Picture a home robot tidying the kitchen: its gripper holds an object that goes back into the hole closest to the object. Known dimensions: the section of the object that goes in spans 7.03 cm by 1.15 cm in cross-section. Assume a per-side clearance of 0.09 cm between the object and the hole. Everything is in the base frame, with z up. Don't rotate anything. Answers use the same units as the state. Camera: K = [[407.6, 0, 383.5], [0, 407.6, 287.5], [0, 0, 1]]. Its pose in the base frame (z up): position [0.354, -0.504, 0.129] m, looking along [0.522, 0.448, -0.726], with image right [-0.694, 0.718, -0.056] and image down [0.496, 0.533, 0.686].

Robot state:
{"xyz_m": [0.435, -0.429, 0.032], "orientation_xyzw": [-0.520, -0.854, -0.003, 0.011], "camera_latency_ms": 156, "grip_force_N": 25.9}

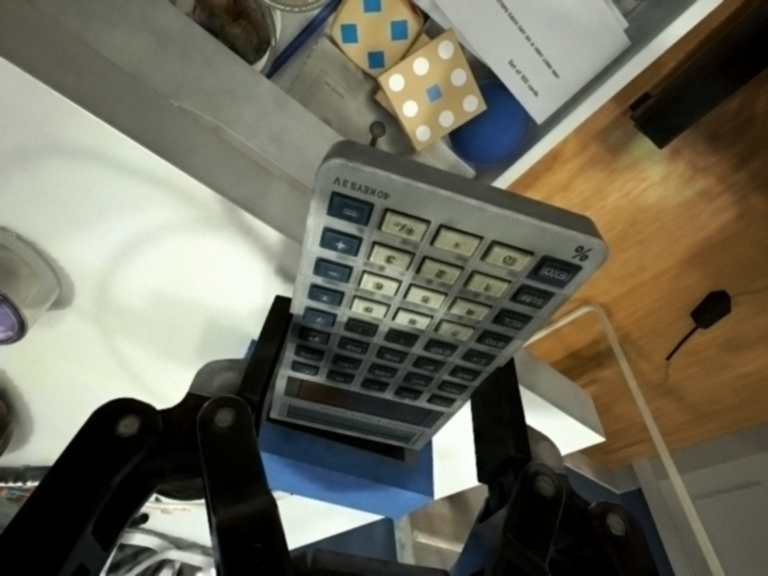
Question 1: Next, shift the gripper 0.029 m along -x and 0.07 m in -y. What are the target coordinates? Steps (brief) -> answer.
Now at [0.435, -0.429, 0.032]
Move by [-0.029, -0.070, 0.000]
x: 0.435 - 0.029 = 0.406
y: -0.429 - 0.070 = -0.499
z: 0.032 + 0.000 = 0.032
=> [0.406, -0.499, 0.032]

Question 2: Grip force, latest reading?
25.9 N
